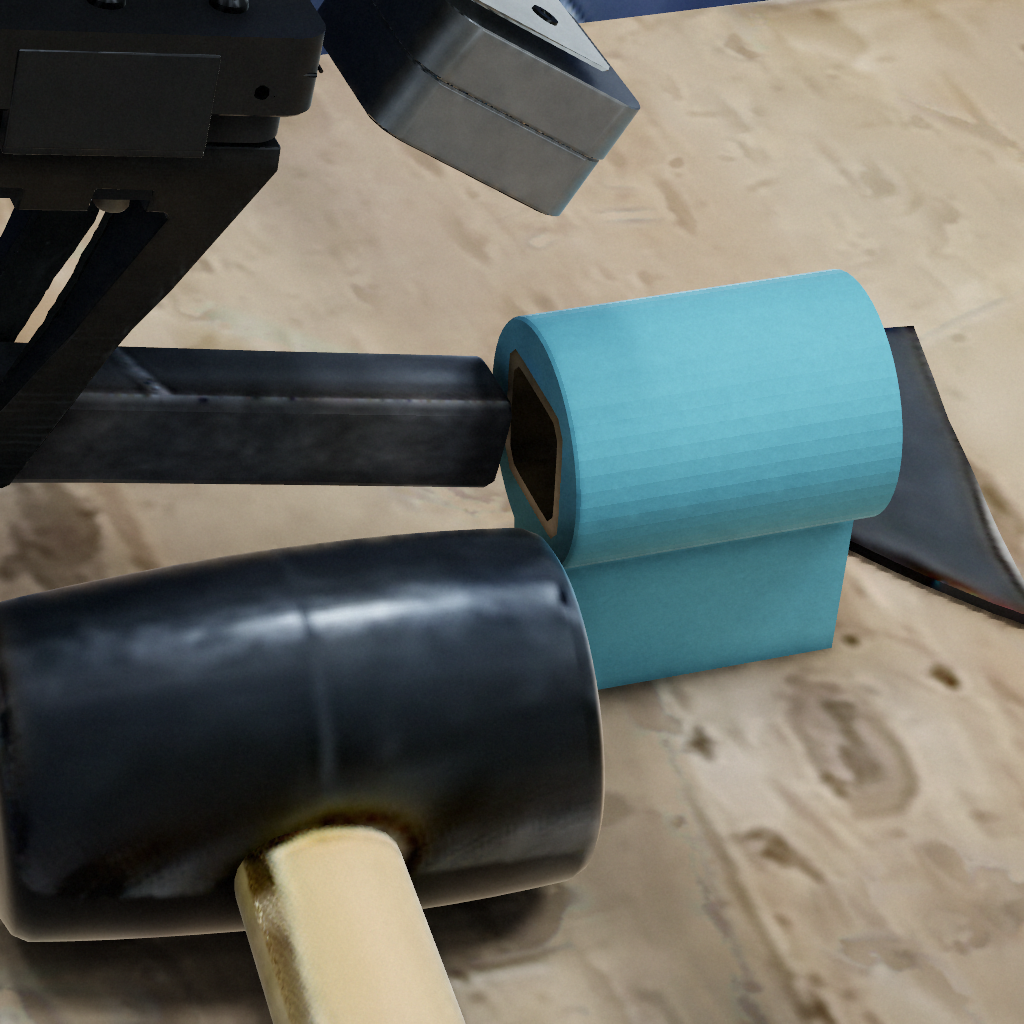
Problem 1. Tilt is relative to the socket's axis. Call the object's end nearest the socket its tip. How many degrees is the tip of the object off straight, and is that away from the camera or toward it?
7°, away from the camera
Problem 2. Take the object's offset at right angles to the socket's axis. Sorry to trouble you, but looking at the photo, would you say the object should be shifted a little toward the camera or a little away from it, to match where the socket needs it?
toward
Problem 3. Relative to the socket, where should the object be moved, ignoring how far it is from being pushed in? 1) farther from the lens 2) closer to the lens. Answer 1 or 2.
2
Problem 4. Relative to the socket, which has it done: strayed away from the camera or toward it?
away
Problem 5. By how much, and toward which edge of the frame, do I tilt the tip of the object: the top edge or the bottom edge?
9° toward the top edge
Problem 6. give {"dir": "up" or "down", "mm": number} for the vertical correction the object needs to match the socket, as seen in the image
{"dir": "down", "mm": 5.1}
